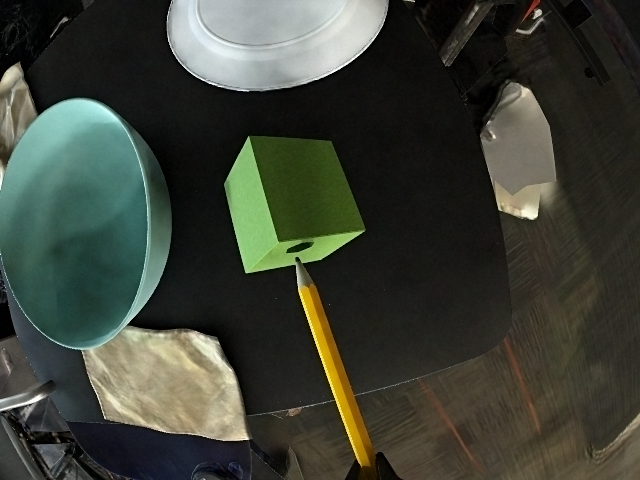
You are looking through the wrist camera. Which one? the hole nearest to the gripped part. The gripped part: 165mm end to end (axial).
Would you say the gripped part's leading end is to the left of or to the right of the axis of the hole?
left

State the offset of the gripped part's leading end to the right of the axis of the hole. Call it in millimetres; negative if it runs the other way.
-2.7

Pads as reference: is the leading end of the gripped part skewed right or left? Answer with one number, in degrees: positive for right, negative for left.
0

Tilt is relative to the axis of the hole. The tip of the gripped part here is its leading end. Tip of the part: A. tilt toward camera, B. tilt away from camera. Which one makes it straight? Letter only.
A

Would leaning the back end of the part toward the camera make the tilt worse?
Yes
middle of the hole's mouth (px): x=300, y=247
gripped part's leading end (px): x=296, y=257
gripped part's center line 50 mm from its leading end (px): x=334, y=368
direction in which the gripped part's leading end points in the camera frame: [-0.32, -0.89, 0.34]
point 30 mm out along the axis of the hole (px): x=320, y=312
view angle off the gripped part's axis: 72°

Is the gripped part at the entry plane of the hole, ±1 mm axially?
no
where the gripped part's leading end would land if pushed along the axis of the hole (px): x=293, y=248
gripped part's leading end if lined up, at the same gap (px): x=302, y=256
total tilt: 6°
